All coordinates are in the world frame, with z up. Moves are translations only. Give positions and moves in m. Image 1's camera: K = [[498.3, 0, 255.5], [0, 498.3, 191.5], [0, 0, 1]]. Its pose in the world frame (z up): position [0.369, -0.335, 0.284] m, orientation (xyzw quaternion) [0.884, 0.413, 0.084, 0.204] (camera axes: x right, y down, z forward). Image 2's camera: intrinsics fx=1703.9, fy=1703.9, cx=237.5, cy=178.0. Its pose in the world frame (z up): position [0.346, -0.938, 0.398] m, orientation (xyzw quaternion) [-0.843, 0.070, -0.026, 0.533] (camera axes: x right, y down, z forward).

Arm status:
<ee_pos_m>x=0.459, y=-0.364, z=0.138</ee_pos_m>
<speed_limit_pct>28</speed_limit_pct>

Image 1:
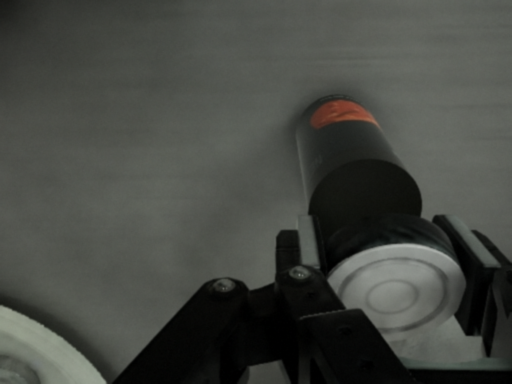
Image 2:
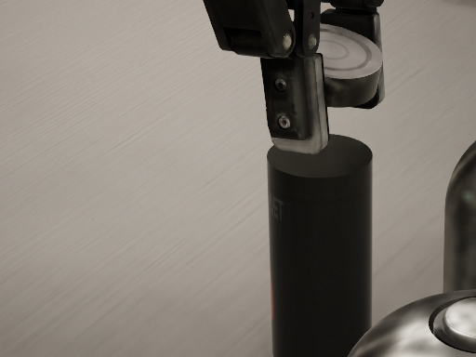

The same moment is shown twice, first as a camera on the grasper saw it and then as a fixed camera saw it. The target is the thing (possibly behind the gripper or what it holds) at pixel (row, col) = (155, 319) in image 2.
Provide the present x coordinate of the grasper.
0.459
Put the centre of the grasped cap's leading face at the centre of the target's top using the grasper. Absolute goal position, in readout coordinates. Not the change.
x=0.458, y=-0.363, z=0.107
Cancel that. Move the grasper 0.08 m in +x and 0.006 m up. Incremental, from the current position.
x=0.080, y=0.000, z=0.006
